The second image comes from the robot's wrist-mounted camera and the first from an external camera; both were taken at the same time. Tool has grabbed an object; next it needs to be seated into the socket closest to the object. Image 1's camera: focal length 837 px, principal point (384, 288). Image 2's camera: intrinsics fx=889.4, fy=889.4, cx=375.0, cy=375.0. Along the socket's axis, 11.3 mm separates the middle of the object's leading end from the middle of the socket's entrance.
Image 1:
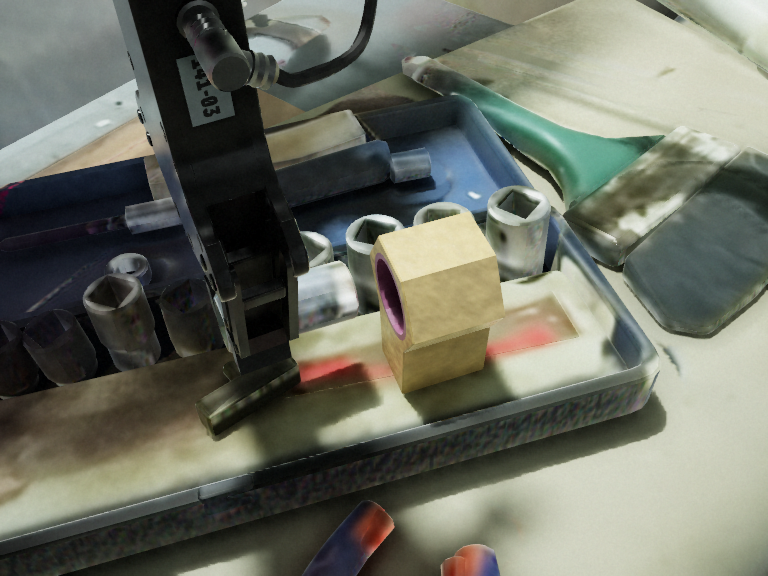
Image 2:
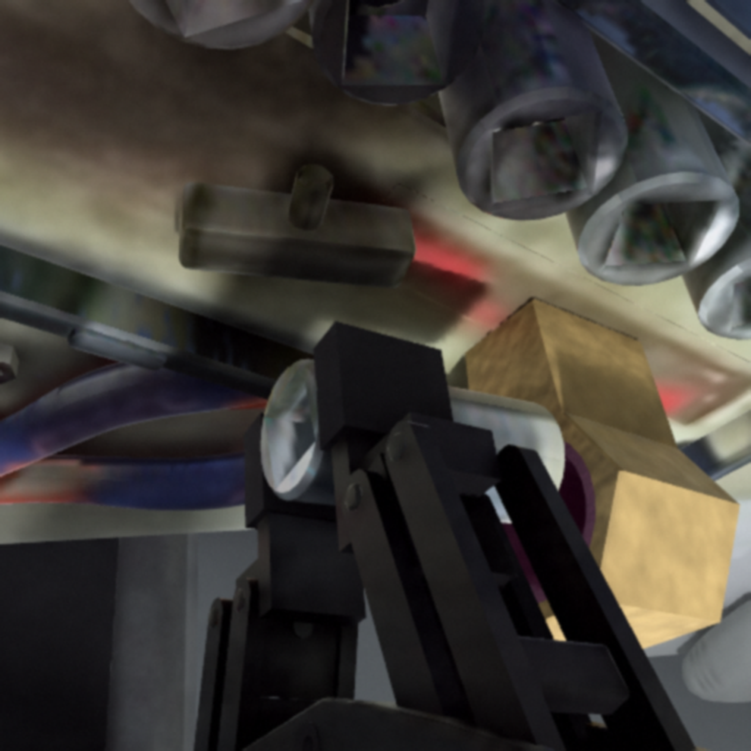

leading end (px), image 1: (348, 288)
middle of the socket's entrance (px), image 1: (390, 296)
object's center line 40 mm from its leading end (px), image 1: (236, 320)
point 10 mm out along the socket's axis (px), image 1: (362, 304)
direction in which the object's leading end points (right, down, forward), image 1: [0.92, -0.26, 0.30]
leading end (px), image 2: (525, 462)
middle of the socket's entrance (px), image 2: (531, 517)
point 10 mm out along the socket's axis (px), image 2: (490, 508)
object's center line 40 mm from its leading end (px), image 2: (319, 432)
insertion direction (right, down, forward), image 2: [0.82, 0.25, 0.51]
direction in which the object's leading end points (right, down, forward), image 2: [0.85, 0.16, 0.51]
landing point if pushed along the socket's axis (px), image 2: (572, 475)
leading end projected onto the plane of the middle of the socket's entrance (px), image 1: (379, 280)
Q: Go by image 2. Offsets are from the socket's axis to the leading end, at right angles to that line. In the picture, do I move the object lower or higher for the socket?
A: Move it lower in the picture.
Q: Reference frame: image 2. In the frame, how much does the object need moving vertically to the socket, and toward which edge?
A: 9 mm, toward the bottom edge
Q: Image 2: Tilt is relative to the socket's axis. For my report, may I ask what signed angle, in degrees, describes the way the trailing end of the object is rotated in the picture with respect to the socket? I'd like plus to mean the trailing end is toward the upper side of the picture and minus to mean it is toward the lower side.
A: -5°
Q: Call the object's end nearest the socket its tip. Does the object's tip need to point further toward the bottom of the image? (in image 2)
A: Yes
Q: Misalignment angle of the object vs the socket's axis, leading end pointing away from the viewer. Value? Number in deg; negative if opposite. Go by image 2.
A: -1
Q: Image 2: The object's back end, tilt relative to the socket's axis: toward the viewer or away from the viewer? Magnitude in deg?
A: away, 1 deg
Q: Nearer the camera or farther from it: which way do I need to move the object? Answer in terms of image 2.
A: Farther from it.
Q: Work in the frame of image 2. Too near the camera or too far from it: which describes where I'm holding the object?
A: Too near the camera.
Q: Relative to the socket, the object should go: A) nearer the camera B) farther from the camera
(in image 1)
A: A
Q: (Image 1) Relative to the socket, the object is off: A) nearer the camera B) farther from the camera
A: B
